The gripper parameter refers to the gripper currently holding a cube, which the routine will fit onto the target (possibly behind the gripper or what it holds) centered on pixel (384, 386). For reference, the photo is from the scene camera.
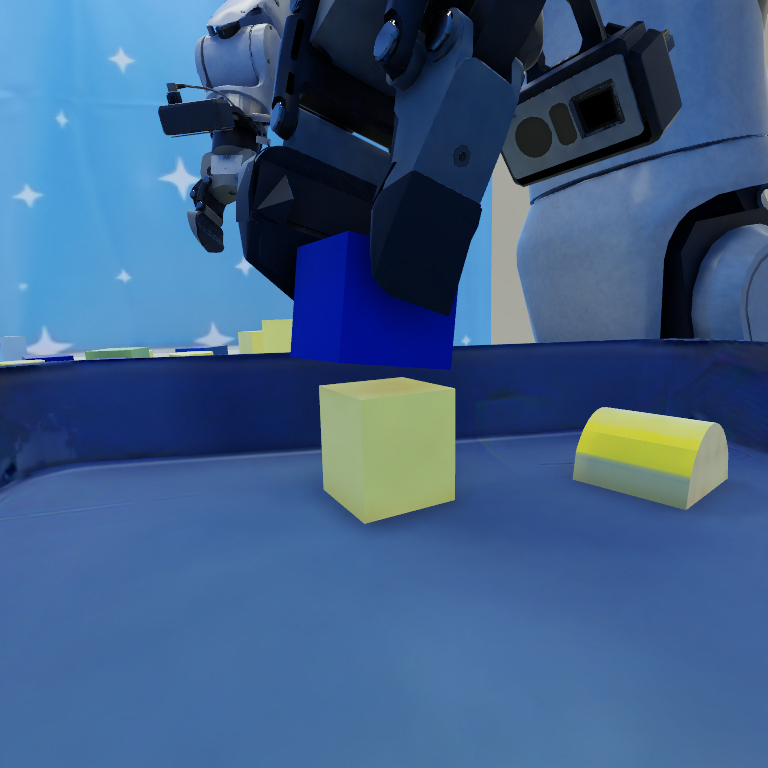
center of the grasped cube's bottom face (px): (370, 363)
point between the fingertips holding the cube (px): (369, 312)
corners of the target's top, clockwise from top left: (317, 385), (402, 377), (456, 387), (360, 399)
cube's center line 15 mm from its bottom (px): (374, 308)
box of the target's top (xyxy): [317, 377, 456, 399]
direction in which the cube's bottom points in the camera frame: [-0.08, 0.99, 0.06]
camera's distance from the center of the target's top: 13.0 cm
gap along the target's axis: 7 mm
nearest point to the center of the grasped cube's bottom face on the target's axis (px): (383, 363)
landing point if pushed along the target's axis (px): (370, 387)

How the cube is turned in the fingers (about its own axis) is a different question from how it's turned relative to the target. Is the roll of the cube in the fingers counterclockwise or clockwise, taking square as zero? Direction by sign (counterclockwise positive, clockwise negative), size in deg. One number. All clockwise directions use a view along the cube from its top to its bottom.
0

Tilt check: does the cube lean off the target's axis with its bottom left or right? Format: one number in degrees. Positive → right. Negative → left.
-6

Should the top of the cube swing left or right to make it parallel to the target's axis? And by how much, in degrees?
6° left

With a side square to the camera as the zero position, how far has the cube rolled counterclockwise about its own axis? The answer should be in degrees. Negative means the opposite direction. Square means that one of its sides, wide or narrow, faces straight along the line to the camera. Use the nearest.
34

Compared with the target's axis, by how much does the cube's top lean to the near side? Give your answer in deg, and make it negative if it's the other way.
-5

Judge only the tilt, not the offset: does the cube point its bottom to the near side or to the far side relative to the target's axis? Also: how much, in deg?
5° to the near side

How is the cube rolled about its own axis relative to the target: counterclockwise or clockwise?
counterclockwise

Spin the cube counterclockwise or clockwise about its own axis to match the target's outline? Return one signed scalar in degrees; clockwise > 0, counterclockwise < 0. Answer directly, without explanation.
6

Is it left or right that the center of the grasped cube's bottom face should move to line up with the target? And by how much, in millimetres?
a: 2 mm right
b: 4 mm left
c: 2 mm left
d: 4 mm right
d

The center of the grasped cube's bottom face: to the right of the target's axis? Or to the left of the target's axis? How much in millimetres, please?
4 mm left
